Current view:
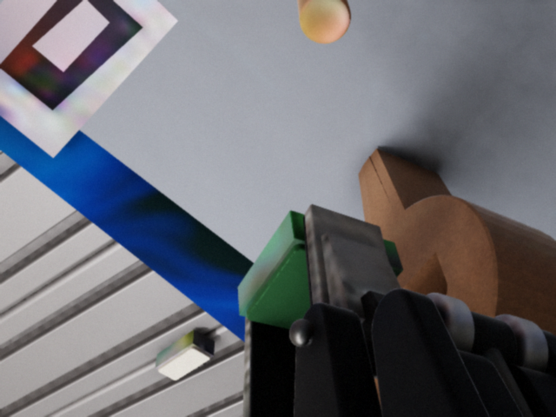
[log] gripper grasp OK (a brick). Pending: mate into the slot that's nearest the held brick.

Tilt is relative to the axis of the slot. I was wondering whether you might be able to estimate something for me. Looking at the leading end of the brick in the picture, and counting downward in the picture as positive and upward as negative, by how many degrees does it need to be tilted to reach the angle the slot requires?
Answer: +3°

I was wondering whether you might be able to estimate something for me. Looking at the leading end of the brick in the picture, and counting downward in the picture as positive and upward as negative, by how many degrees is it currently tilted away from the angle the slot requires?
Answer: -3°

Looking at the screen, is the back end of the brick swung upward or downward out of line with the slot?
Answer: downward

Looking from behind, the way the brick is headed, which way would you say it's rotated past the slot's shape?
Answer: Clockwise.

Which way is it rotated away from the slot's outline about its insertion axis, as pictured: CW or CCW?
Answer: CW

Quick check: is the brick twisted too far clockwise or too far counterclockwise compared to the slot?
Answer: clockwise

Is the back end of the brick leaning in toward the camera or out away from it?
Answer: toward

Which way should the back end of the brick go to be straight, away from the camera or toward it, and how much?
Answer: Away from the camera, 4 degrees.

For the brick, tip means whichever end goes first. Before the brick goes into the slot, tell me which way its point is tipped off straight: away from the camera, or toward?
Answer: Away

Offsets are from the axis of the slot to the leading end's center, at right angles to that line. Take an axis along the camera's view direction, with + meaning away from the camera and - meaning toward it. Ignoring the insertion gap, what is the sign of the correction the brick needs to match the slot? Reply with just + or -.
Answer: +
